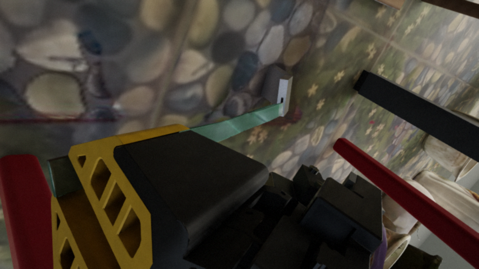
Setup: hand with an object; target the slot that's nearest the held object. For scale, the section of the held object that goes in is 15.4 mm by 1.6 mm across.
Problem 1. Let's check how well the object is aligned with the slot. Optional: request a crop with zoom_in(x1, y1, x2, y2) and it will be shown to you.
zoom_in(230, 70, 330, 170)
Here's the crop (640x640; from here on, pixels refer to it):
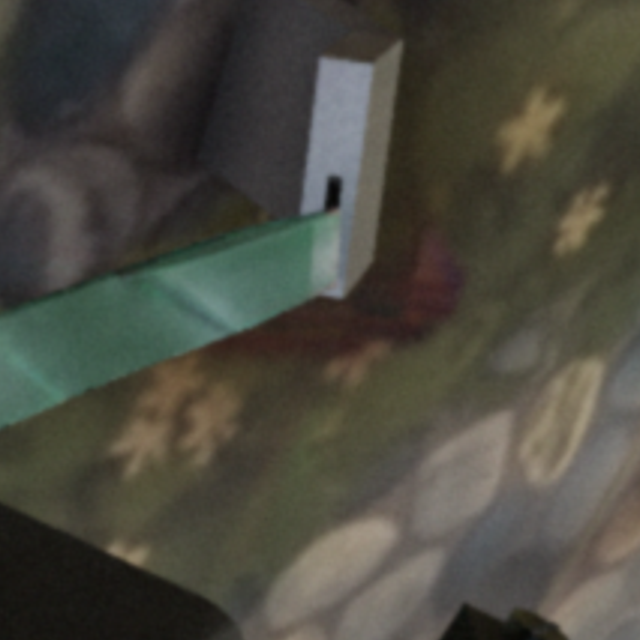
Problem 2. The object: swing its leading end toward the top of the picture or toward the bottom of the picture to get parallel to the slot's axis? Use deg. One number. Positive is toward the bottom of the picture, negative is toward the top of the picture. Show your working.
Leading end at (335, 248)
50 mm back along its center line: (250, 274)
If it were straight, that would be at (273, 318)
The difference has a component of 41.1 px toward the top of the picture
At about 5.88 px/mm, that's 41.1 / 5.88 = 7.0 mm
Its tail end leans asin(7.0 / 50) = 8° that way, so its leading end points toward the bottom of the picture
=> -8
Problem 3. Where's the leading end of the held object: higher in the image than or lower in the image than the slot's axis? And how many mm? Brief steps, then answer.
Leading end at (335, 248), slot at (329, 224)
Gap along the axis ≈ 1.3 mm
Pushed straight in, it lands at (336, 246)
Its miss has a component of 21.1 px toward the bottom of the picture
Scale that way ≈ 5.22 px/mm
Offset = 21.1 / 5.22 = 4.0 mm
=> 4.0 mm lower
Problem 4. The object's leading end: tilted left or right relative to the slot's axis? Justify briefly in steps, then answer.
Leading end at (335, 248)
50 mm back along its center line: (250, 274)
If it were straight, that would be at (273, 318)
The difference has a component of 24.8 px left
At about 6.0 px/mm, that's 24.8 / 6.0 = 4.1 mm
Its tail end leans asin(4.1 / 50) = 5° that way, so its leading end points right
=> Right
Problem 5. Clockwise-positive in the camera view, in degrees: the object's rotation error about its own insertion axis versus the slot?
-6°
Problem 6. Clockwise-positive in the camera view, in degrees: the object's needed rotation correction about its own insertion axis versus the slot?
6°
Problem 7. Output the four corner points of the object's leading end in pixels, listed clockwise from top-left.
(333, 207), (342, 208), (336, 288), (328, 287)
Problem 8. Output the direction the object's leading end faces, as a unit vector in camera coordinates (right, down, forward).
[0.40, -0.16, 0.90]
